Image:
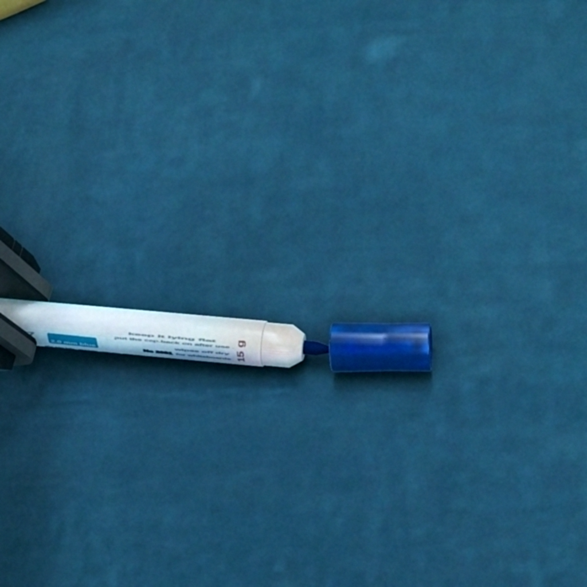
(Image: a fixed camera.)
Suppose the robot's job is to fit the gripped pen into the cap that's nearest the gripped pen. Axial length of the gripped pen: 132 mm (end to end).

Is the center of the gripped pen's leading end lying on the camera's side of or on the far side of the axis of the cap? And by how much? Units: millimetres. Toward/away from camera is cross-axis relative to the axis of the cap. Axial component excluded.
camera's side, 0.3 mm

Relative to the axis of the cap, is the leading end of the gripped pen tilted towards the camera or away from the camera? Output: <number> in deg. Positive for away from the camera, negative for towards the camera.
+1

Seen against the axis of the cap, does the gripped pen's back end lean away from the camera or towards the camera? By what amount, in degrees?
towards, 1 deg

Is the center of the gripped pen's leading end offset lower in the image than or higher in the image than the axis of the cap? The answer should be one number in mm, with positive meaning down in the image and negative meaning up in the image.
+0.7

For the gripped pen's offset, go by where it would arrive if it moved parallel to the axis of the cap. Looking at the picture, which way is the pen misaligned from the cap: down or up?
Down

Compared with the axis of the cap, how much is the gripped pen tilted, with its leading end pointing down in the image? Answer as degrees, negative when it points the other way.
+5

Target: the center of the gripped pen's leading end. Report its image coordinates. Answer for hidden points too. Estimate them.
[329, 349]

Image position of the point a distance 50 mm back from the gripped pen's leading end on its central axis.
[171, 335]

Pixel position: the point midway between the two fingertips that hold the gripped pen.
[6, 318]

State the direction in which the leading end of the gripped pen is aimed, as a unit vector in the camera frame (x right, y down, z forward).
[0.98, 0.08, -0.15]

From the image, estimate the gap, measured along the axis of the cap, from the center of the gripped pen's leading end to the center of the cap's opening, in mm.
0.9 mm

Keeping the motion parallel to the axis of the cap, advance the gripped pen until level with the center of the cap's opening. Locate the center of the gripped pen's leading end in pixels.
[332, 349]
